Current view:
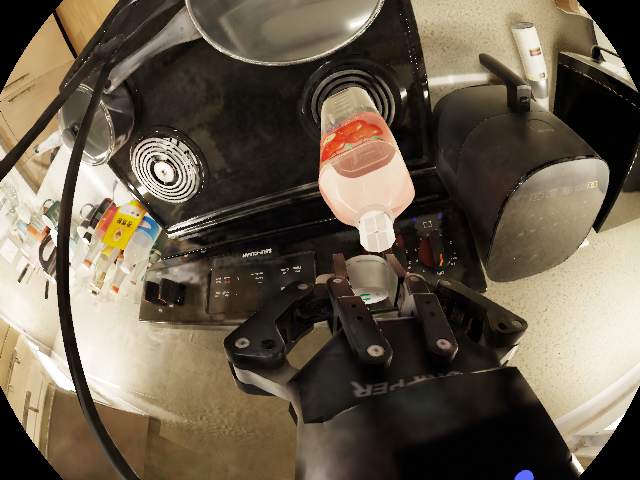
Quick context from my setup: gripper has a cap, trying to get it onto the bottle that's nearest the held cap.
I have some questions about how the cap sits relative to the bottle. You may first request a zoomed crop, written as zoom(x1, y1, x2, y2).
zoom(310, 210, 420, 320)
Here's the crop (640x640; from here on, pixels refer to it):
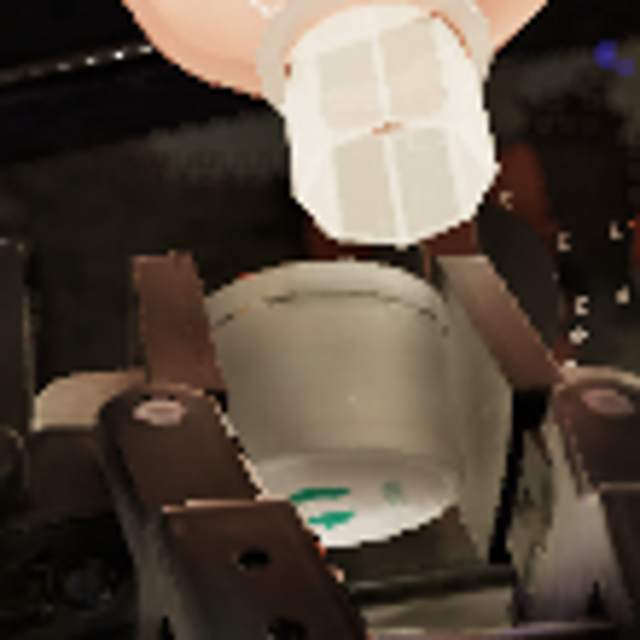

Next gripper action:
Tilt the cap's tail end 6° towards the camera, pivoting on its leading end. Shift the cap 12 mm right. Then push it straight on.
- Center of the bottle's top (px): (395, 184)
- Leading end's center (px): (315, 325)
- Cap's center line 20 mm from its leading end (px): (331, 479)
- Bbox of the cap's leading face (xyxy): [186, 257, 444, 384]
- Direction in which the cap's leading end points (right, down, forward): [0.00, -0.82, 0.58]
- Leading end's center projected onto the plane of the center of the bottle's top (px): (302, 196)
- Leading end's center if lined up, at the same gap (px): (416, 313)
